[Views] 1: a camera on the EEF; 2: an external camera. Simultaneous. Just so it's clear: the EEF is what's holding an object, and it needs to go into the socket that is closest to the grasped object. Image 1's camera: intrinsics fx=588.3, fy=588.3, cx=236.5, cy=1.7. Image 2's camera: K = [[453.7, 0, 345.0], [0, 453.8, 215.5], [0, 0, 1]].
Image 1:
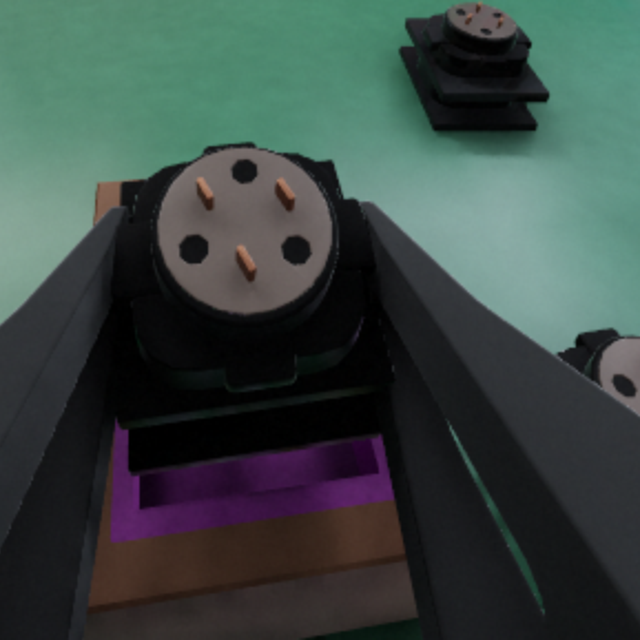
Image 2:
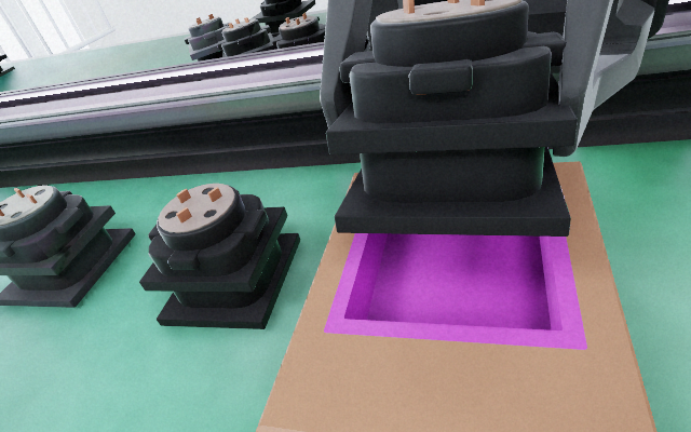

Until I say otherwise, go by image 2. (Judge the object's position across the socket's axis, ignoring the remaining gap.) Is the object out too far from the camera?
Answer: Yes
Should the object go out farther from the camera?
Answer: No
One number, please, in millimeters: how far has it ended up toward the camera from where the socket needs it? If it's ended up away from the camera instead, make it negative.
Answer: -1.5 mm
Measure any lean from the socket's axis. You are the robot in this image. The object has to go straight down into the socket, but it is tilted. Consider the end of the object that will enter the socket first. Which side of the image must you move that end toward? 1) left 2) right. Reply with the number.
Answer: 2
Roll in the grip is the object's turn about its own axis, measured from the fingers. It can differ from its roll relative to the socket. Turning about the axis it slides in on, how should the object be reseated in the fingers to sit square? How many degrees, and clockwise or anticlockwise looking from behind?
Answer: 6 degrees clockwise
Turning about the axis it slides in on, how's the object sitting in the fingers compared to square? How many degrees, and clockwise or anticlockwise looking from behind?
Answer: 6 degrees anticlockwise
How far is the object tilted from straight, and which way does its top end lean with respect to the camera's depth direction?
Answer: 10 degrees, top end away from the camera
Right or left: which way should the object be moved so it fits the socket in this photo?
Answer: left
